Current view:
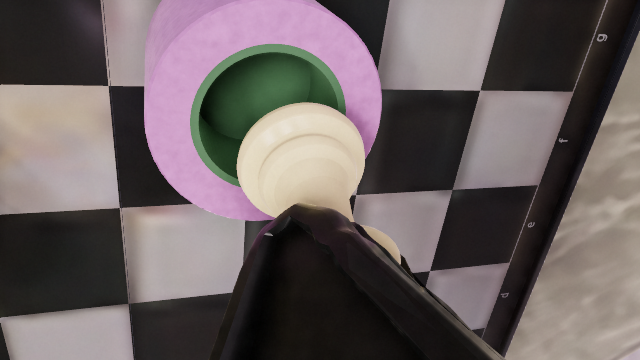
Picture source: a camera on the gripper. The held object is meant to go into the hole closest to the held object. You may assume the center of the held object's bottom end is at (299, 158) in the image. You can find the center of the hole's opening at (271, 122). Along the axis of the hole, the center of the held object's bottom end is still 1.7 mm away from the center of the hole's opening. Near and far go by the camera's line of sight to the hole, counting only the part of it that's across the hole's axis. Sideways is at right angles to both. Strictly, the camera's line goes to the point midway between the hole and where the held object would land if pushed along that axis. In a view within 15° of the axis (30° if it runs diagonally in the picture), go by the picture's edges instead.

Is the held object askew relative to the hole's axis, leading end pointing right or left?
right

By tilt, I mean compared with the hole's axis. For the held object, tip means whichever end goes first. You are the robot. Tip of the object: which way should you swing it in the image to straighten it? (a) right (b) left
b

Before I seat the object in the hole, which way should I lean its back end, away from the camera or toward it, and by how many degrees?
Toward the camera, by 2 degrees.

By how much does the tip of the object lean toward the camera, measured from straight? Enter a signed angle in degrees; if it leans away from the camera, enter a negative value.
2°

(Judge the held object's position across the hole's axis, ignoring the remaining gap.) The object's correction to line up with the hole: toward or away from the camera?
Toward
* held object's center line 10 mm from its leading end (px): (310, 186)
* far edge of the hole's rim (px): (299, 175)
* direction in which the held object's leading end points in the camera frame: [-0.23, -0.55, 0.80]
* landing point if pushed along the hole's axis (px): (297, 154)
